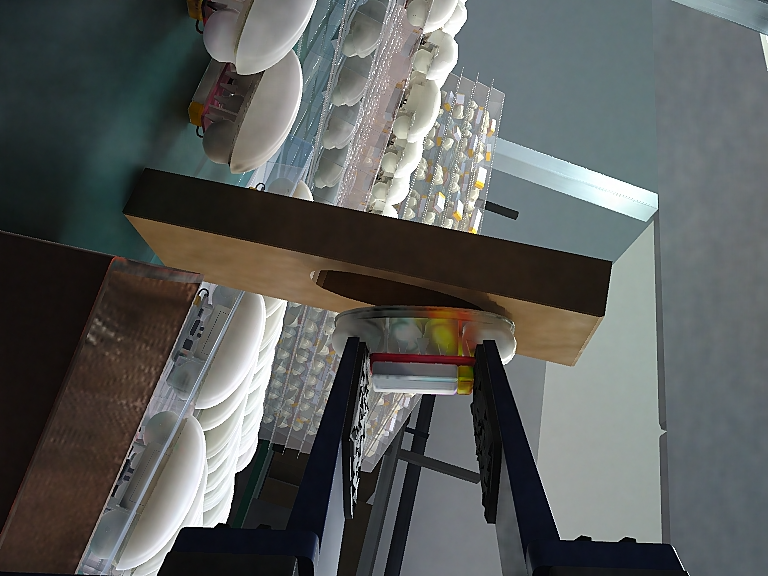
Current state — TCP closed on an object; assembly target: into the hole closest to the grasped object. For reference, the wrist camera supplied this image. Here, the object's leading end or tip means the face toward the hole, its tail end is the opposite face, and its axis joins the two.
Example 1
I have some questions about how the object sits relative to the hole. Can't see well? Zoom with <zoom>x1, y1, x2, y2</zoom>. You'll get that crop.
<zoom>230, 60, 690, 520</zoom>
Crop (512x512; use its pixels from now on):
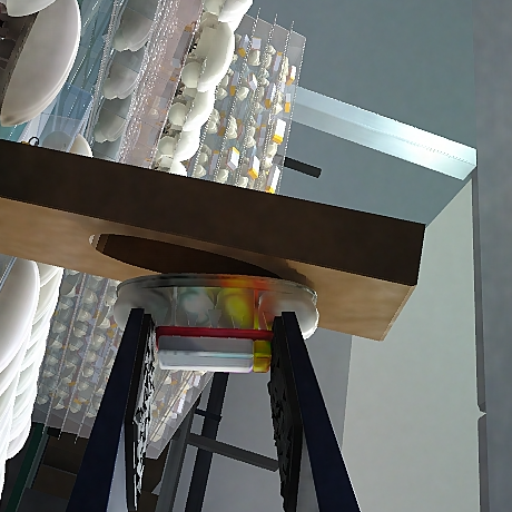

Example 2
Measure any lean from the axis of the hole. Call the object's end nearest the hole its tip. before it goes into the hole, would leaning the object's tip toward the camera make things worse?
no

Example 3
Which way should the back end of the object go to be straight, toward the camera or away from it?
Away from the camera, by 14°.
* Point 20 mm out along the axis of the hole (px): (167, 322)
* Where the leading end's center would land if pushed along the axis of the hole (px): (222, 268)

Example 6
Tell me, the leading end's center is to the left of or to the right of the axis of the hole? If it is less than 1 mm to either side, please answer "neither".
Right

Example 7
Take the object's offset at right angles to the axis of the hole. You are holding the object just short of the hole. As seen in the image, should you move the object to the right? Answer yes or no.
No
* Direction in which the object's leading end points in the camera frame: [0.07, -0.78, 0.62]
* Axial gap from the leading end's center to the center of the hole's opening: 8.9 mm

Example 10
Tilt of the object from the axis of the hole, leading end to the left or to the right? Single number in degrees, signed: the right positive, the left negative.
-10

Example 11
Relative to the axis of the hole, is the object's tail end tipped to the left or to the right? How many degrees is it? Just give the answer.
10° right
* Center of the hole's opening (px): (184, 263)
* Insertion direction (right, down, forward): [0.27, -0.87, 0.41]
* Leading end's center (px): (215, 295)

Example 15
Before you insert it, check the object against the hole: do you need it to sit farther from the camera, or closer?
Farther

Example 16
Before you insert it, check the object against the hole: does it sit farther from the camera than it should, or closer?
Closer
